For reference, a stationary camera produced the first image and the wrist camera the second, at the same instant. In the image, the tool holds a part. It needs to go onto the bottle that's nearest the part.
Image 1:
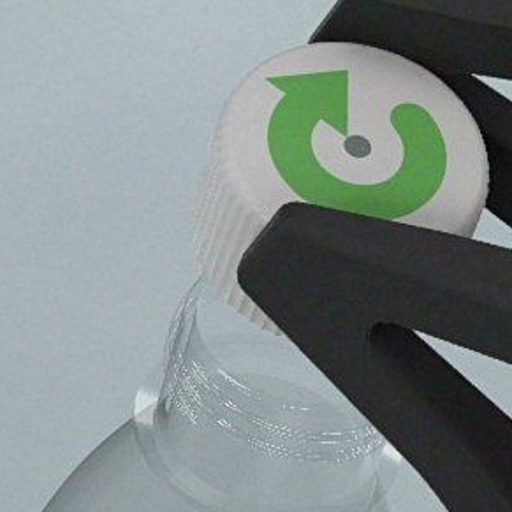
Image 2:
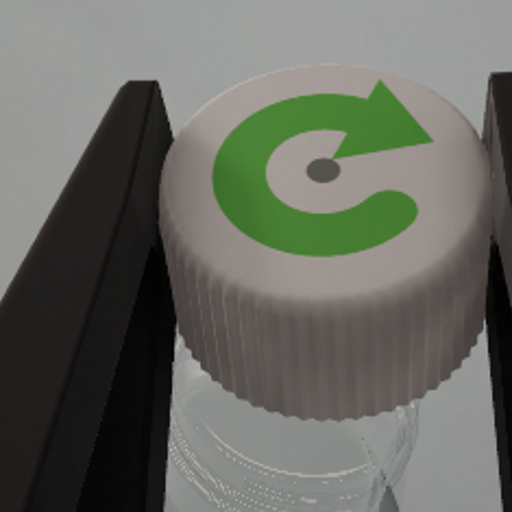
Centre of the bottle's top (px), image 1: [300, 328]
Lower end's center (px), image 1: [325, 233]
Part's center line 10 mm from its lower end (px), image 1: [343, 182]
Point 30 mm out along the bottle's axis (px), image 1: [359, 133]
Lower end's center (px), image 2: [329, 286]
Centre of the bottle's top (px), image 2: [296, 371]
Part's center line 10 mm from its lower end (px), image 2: [326, 220]
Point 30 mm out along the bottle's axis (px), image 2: [358, 180]
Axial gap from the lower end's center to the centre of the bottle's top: 14.2 mm
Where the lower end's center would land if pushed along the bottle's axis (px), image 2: [302, 369]
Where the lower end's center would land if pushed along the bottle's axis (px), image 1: [297, 324]
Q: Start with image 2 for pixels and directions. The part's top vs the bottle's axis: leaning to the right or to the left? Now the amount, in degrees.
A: 13° left
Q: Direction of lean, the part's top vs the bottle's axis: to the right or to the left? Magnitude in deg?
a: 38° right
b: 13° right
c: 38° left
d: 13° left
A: d
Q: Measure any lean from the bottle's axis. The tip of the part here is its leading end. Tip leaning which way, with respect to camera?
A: Away from the camera.
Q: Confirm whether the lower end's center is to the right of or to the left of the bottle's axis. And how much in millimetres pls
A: 0.5 mm right
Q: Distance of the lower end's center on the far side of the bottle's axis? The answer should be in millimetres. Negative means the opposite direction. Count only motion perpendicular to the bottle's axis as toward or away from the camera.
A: 0.5
